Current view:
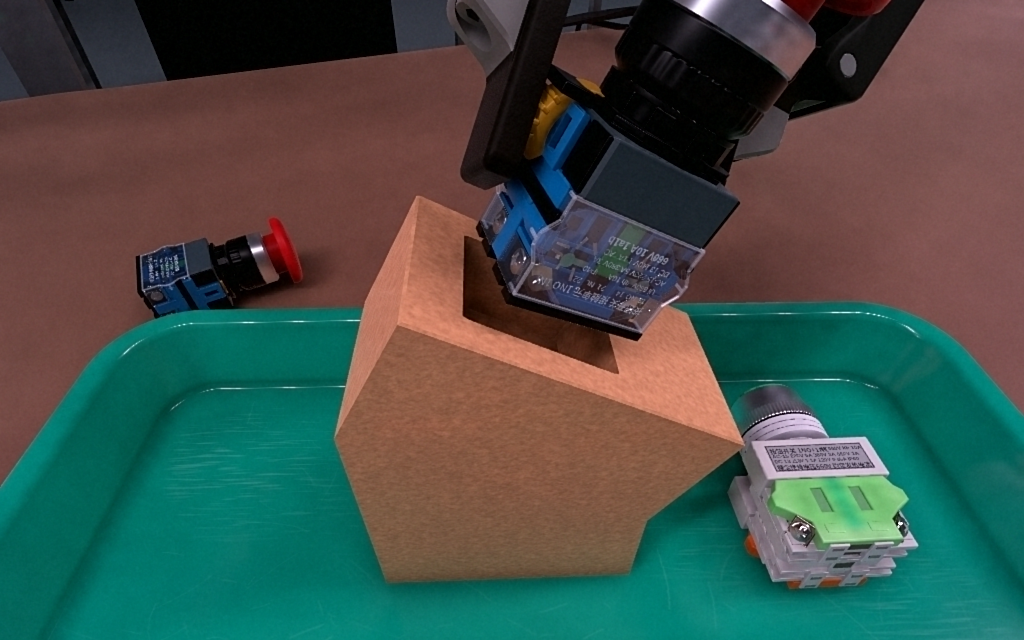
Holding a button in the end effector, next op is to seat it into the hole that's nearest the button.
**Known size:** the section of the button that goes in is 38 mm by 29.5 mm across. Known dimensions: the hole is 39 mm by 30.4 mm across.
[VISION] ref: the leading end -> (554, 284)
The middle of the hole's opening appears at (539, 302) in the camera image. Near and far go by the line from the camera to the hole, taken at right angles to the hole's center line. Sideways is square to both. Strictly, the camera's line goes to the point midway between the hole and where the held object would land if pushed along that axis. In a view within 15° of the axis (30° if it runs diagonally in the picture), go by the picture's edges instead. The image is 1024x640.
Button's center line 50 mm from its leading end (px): (693, 73)
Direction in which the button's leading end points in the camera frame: [-0.47, 0.74, 0.47]
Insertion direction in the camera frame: [-0.48, 0.67, 0.56]
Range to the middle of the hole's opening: 13.0 cm
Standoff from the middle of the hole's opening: 6.2 mm
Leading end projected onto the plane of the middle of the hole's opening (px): (540, 303)

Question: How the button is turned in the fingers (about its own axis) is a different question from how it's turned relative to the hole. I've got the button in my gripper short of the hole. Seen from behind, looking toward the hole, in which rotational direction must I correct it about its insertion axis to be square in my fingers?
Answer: Clockwise

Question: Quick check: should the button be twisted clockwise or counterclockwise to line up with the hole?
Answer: clockwise

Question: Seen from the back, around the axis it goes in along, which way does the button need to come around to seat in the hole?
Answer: Clockwise

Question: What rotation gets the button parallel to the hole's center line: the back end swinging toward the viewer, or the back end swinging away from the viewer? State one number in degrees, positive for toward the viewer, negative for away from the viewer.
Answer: 6

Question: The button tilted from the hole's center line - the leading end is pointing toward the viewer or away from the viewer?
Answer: Toward

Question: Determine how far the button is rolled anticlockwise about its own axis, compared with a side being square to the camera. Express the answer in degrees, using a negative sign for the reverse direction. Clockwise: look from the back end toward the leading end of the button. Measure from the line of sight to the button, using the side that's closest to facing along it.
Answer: 35

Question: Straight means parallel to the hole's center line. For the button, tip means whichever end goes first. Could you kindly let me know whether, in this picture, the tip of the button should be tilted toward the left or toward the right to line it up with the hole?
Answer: The tip should be tilted toward the left.

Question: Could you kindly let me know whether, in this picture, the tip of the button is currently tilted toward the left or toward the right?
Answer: The tip is tilted toward the right.
